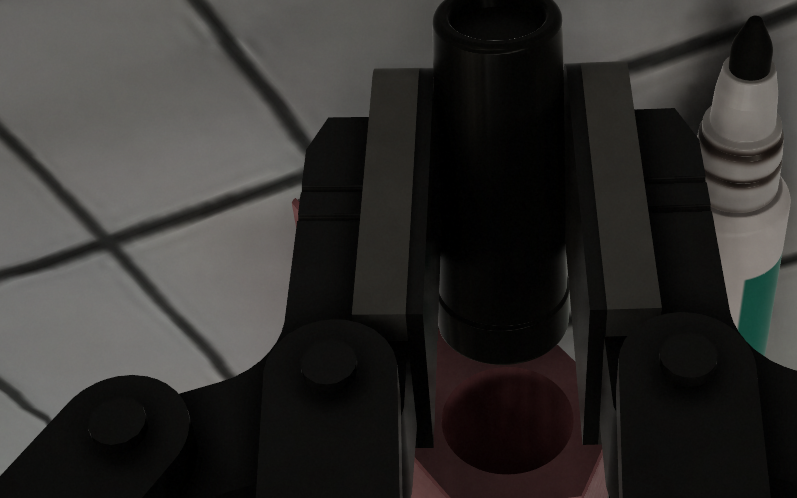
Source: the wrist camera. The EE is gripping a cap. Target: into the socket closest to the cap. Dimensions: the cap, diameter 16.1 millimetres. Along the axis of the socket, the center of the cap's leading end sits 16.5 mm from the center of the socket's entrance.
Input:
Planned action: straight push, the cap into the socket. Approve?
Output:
Not yet. Tilt the cap's tail end 8 degrees nearer to the camera, pivoting on its leading end. Shift the cap 2.7 mm nearer to the camera. Then slide it straight in.

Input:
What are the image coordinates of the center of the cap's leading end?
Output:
(503, 321)

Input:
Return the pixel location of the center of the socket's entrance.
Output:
(507, 419)

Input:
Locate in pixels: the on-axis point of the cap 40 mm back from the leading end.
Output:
(497, 43)

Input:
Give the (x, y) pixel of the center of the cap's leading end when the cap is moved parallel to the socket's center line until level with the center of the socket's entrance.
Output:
(505, 402)

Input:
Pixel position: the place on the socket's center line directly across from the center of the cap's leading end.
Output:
(504, 339)
